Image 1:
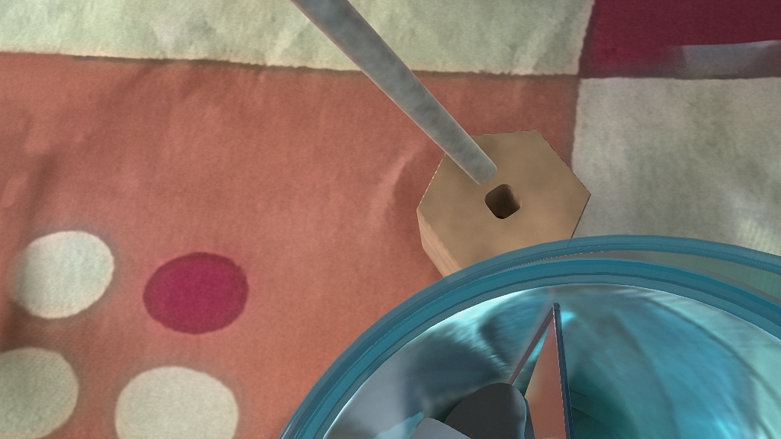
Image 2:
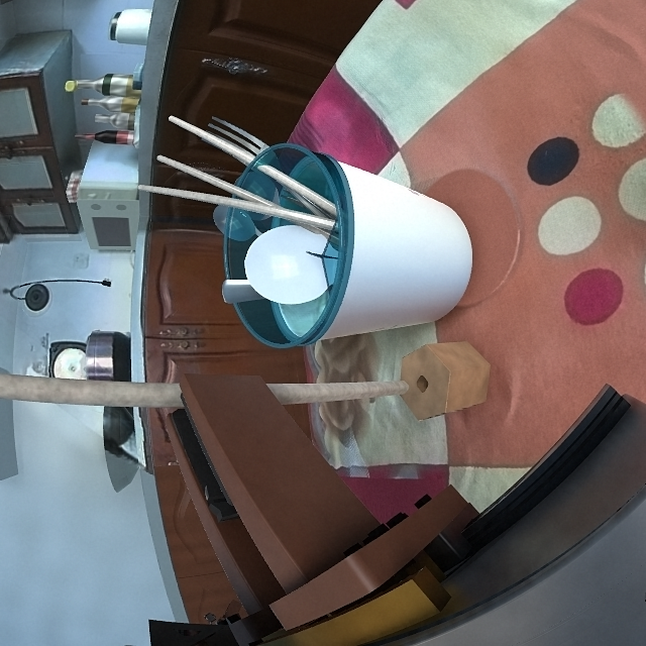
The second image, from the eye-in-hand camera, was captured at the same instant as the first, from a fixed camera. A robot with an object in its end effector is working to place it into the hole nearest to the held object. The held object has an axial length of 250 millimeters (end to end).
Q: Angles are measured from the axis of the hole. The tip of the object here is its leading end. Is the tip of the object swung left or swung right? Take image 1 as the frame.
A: It's swung right.

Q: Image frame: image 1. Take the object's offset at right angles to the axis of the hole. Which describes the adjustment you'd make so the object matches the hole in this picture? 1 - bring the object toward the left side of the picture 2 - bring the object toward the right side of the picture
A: 2

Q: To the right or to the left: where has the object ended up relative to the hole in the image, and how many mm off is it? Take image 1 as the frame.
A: To the left, 6.4 mm
